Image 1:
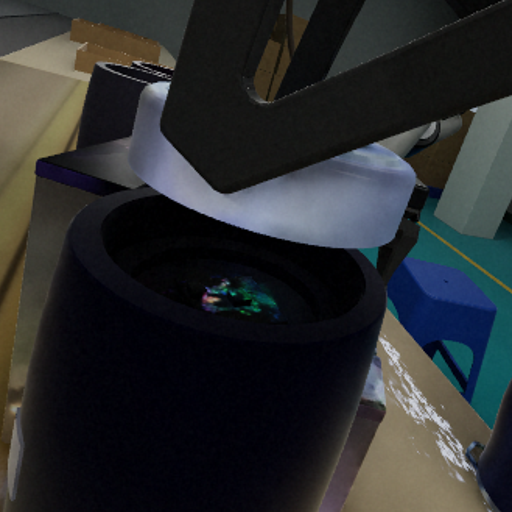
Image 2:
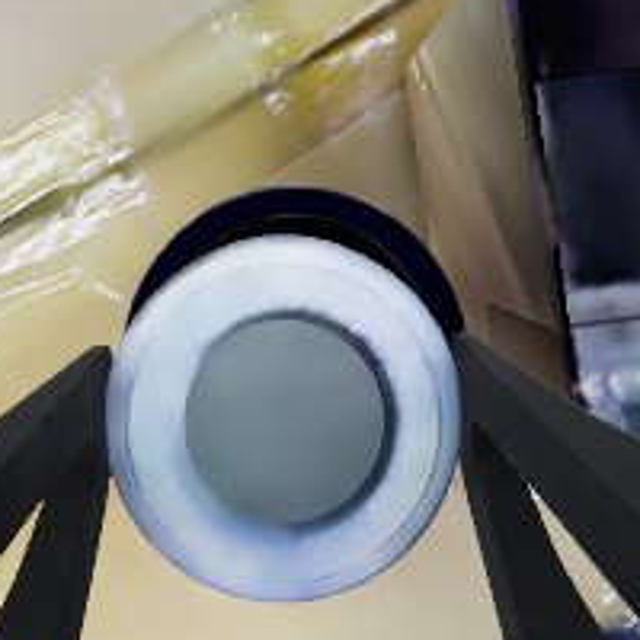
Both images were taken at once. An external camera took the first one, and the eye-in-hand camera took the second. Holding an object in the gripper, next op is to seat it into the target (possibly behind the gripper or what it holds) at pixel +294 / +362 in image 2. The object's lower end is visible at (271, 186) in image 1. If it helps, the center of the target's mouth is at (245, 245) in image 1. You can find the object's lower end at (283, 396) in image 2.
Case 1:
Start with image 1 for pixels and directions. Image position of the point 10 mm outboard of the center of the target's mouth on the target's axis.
(256, 208)

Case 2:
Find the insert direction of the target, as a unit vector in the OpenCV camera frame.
[-0.31, 0.91, 0.27]

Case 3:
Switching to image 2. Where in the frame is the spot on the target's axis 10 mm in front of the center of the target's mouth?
(295, 373)

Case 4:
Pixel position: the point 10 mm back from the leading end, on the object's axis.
(283, 412)

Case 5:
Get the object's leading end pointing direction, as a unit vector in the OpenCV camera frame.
[-0.02, 0.04, 1.00]

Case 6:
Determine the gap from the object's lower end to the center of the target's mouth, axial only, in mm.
17.0

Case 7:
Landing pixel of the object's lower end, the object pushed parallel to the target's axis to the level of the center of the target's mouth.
(283, 374)

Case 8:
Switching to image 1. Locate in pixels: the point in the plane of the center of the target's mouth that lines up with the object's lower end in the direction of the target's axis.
(252, 252)

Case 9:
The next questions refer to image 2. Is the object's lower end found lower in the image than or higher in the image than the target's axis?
lower

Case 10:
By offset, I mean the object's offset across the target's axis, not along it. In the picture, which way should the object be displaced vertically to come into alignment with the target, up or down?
Up

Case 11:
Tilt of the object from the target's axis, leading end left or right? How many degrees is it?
1° left
